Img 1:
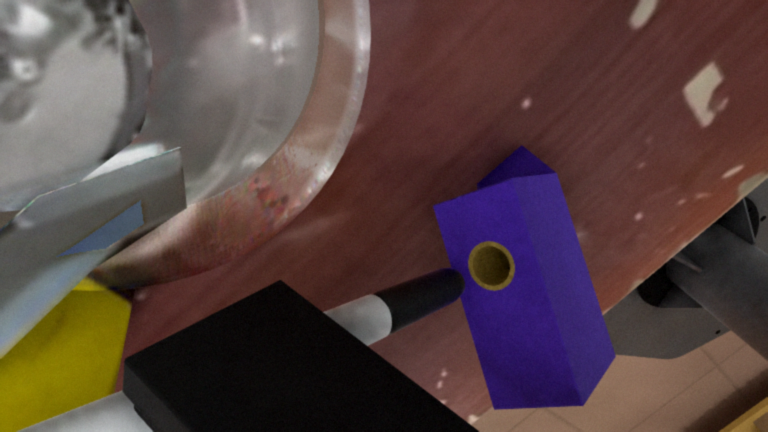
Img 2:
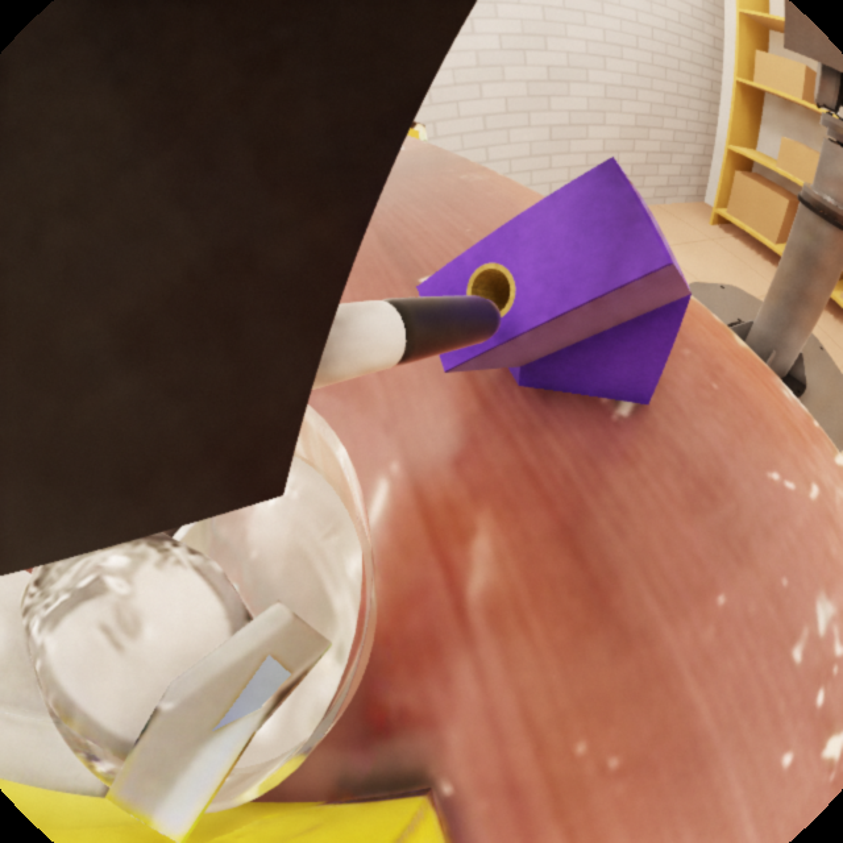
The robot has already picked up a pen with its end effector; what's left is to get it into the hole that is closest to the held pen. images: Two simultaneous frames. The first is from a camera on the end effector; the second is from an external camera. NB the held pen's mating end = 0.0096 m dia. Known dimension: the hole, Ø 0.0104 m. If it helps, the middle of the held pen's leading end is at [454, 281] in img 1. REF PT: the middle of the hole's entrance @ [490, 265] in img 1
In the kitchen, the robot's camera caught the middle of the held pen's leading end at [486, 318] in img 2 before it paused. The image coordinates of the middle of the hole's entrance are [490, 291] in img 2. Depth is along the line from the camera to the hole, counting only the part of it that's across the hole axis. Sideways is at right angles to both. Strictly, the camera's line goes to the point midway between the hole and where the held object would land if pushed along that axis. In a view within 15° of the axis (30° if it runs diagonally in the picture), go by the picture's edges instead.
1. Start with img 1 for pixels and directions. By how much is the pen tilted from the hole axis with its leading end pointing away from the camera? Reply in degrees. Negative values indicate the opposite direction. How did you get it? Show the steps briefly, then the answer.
If it were straight, the pen would be seen about 31° from end-on
It's seen about 40° from end-on
Its tail end leans 40 - 31 = 9° away from the camera, so its leading end points toward the camera
So: -9
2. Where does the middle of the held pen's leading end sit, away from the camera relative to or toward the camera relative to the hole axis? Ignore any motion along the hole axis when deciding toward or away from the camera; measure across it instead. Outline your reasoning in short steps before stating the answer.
Img 1: leading end at [454, 281], hole at [490, 265]
Img 2: leading end at [486, 318], hole at [490, 291]
Let g be the gap along the axis, d the offset away from img 1's camera, and s the offset downward in img 1
s ≈ -0.1 mm
In img 1 it looks 10.0 mm out along the axis: 0.45 g + 0.89 d = 10.0
In img 2 it looks -0.2 mm out along the axis: 0.58 g - 0.59 d - 0.57 s = -0.2
Solving: g = 7.3 mm, d = 7.6 mm
So: Away
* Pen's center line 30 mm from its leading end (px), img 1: [372, 317]
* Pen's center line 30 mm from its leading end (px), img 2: [376, 335]
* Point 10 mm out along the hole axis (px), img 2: [461, 286]
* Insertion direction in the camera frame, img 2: [0.70, -0.15, 0.69]
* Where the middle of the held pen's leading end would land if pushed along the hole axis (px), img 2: [505, 320]
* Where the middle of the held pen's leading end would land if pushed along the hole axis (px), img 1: [467, 275]
